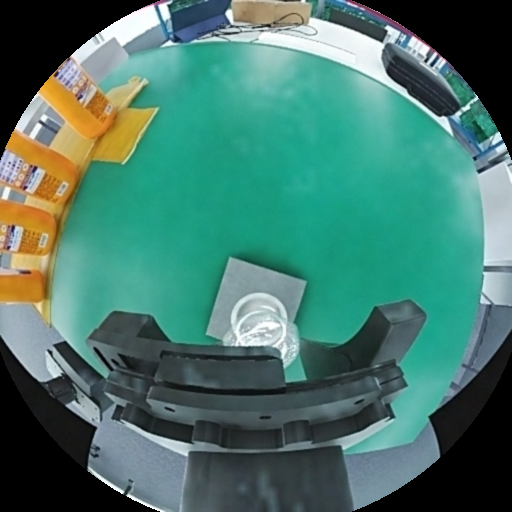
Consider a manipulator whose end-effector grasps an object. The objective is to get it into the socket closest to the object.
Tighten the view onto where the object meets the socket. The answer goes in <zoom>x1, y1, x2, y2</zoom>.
<zoom>210, 270, 310, 370</zoom>
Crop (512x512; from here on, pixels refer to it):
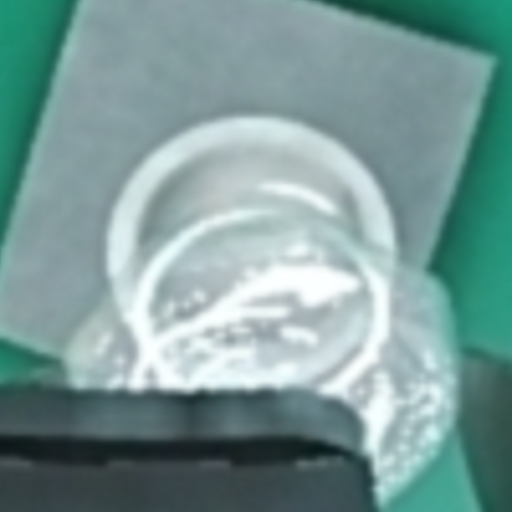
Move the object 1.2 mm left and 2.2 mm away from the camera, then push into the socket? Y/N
No. That move goes the wrong way. Swing the object's rear end 17° towards the camera, pivoting on its leading end. Shift the object 1.2 mm left and 2.2 mm towards the camera. Then slide it straight in.
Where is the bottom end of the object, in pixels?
[259, 277]
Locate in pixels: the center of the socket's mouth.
[251, 259]
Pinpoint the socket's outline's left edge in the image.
[130, 263]
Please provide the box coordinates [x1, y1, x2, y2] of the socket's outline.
[130, 140, 372, 370]
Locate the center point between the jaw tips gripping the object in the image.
[260, 380]
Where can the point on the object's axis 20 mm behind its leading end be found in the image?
[263, 337]
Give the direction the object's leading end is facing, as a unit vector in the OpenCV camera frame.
[-0.02, -0.21, 0.98]
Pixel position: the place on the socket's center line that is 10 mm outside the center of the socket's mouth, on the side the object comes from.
[252, 272]
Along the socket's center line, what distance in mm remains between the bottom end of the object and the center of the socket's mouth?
Can't tell exactly when looking along the axis: about 0 to 17 mm. A side view would help.
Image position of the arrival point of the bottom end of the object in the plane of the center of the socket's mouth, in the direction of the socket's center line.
[258, 269]
